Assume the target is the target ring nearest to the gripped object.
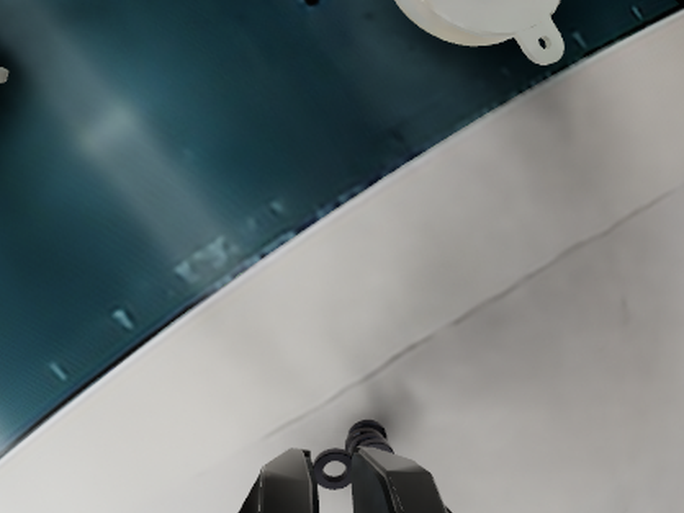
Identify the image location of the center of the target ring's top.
x=374, y=460
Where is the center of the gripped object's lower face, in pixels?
x=334, y=466
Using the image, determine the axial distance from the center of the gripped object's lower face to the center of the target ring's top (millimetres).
5.4 mm
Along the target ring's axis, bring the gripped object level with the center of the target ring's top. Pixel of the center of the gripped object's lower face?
x=332, y=453
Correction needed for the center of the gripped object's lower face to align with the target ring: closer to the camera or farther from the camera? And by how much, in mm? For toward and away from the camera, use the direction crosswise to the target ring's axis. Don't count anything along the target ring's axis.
farther, 4.3 mm
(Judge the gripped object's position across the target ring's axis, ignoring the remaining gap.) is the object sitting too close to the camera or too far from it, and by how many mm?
too close to the camera, 4.3 mm
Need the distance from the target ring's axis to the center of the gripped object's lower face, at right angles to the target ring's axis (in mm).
9.9 mm
